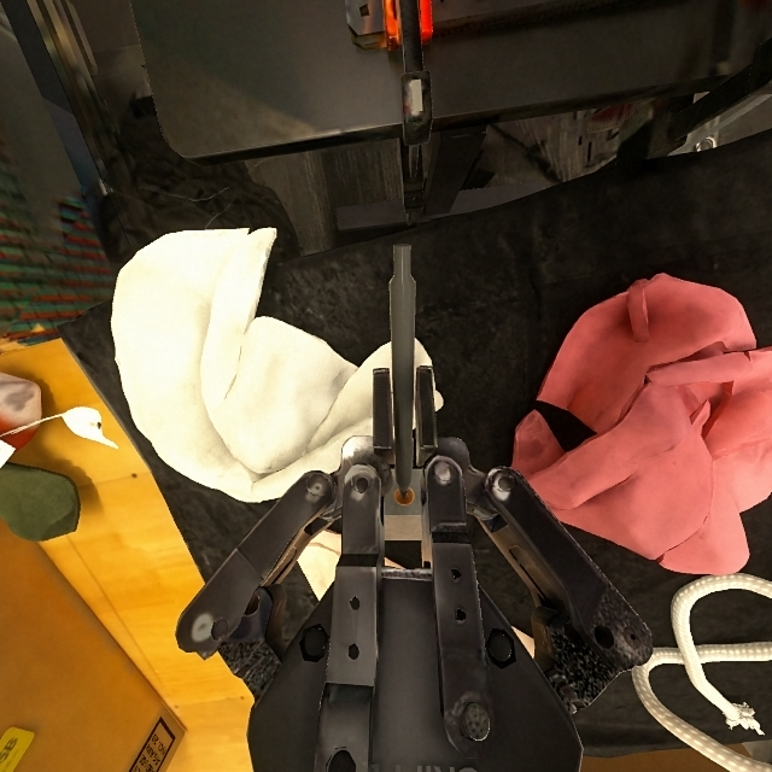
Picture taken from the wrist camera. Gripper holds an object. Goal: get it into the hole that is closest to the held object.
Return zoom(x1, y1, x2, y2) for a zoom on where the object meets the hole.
zoom(350, 440, 480, 570)
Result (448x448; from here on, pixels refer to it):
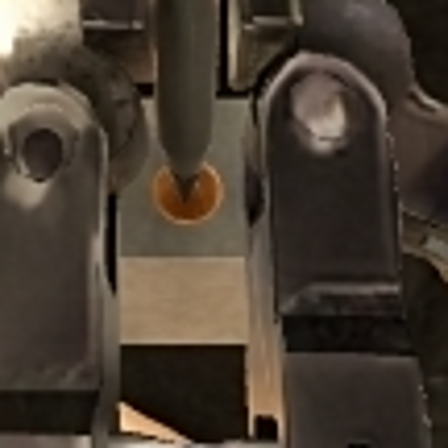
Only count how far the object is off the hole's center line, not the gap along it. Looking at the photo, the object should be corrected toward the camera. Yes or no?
No
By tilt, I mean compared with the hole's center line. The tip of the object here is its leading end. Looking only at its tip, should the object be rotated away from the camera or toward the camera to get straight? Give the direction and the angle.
Away from the camera, 8.1°
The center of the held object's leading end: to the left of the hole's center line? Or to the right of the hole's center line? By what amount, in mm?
0 mm
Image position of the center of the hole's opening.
(187, 190)
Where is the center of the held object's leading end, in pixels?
(185, 198)
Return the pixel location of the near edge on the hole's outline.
(187, 220)
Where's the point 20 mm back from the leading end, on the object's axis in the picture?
(185, 125)
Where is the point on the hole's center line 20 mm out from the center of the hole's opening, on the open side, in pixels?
(187, 134)
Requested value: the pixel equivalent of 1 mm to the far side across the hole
4.9
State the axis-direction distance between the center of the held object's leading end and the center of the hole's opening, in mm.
10
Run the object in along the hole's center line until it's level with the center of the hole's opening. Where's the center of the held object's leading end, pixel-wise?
(185, 224)
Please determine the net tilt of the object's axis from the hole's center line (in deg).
8.1
